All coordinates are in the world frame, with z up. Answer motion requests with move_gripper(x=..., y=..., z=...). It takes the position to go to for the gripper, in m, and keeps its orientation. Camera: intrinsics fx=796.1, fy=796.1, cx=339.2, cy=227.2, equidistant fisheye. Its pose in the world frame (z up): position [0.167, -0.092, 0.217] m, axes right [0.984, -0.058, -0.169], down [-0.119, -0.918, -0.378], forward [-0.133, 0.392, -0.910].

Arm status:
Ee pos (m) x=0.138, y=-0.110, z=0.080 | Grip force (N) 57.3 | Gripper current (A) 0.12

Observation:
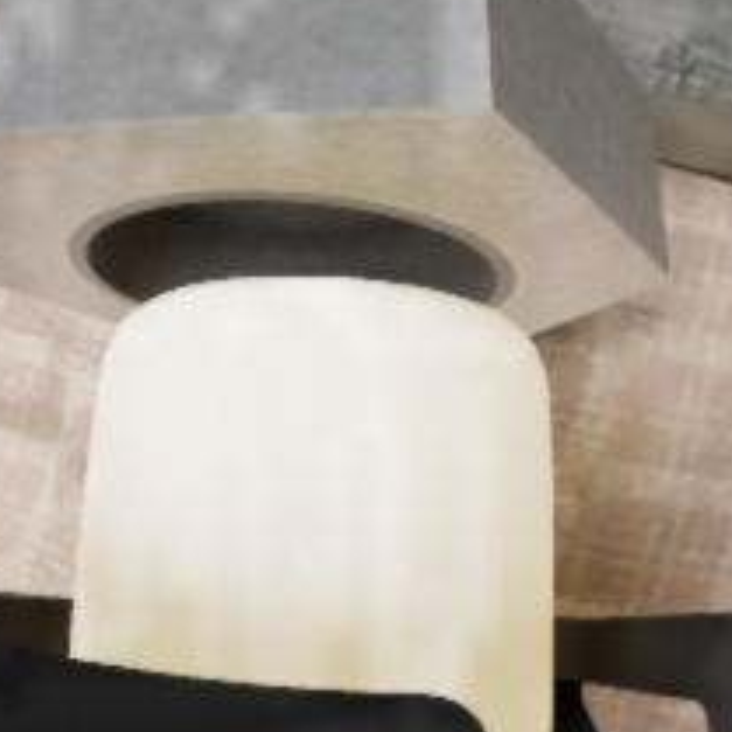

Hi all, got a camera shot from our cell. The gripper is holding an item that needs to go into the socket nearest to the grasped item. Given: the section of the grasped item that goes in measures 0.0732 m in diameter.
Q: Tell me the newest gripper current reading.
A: 0.12 A

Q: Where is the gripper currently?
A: x=0.138, y=-0.110, z=0.080
